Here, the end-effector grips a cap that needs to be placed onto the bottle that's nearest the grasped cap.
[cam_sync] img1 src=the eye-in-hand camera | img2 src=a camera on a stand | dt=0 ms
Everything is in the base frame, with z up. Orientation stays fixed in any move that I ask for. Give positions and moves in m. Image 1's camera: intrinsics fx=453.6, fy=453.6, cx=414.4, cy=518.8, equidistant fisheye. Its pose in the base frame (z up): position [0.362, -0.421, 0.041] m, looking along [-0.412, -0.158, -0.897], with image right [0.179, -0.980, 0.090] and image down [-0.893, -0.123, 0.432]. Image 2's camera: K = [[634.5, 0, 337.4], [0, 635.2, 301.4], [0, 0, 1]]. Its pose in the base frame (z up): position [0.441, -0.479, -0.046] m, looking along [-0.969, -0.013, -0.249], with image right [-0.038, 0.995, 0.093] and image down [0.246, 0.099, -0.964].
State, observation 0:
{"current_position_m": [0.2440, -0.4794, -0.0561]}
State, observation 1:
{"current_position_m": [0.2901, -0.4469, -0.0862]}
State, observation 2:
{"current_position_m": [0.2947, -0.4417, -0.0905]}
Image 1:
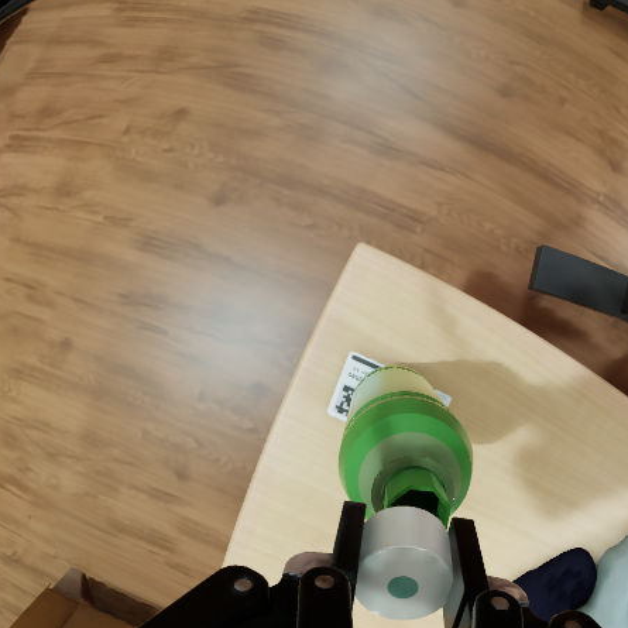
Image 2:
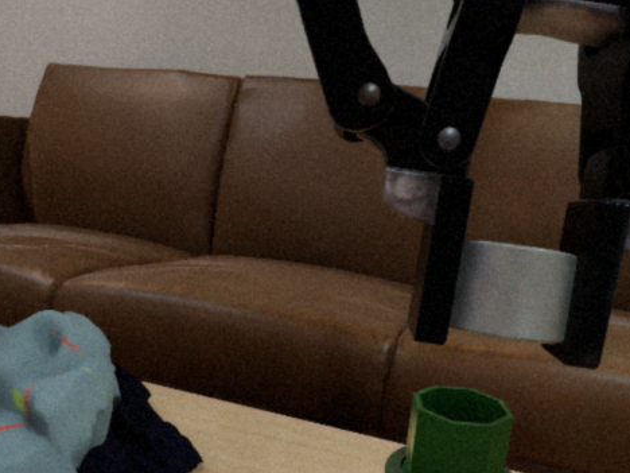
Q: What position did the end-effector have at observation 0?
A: [0.2440, -0.4794, -0.0561]
